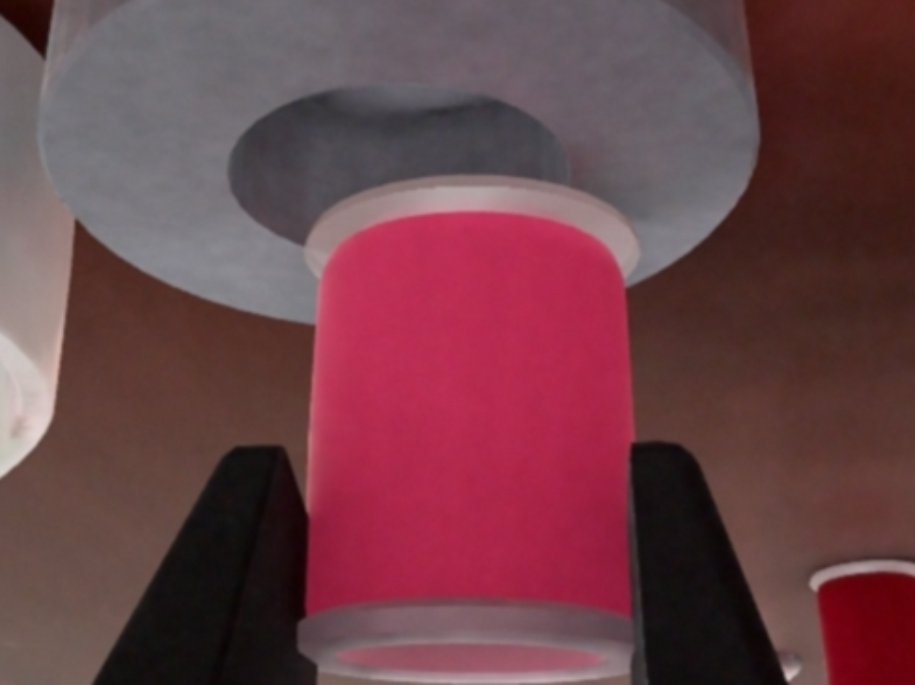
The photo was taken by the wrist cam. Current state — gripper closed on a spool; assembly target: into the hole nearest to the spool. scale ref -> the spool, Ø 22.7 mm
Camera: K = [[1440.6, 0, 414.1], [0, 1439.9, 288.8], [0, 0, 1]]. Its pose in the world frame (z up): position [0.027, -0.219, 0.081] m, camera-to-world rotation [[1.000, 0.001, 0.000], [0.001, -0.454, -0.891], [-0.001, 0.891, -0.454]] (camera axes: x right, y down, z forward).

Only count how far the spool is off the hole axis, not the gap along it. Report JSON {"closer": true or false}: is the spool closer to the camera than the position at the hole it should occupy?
{"closer": true}

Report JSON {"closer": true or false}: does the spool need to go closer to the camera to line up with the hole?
{"closer": false}

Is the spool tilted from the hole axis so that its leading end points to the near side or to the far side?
Near side

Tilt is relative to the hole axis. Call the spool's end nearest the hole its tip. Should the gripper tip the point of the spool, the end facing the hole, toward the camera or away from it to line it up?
Away from it

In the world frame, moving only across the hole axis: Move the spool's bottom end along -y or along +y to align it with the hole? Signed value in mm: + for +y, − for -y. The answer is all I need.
-2

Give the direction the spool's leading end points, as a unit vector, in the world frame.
[0.01, 0.09, -1.00]

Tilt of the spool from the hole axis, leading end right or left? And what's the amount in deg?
Right, 0.9°

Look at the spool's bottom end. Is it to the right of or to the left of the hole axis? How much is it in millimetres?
Right, 5 mm

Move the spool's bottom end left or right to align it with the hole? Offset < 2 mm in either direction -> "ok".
Left

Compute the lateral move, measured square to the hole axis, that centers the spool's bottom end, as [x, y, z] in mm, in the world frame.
[-5.0, -1.8, 0.0]

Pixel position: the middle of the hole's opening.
[399, 181]

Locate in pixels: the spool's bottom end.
[471, 246]

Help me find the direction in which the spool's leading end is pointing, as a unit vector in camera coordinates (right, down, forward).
[0.02, -0.93, 0.37]

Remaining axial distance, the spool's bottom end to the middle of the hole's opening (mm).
6 mm

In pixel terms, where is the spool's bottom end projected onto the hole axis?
[398, 259]

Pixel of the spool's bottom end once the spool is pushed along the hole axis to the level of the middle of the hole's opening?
[469, 168]

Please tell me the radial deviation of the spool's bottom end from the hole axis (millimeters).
5 mm
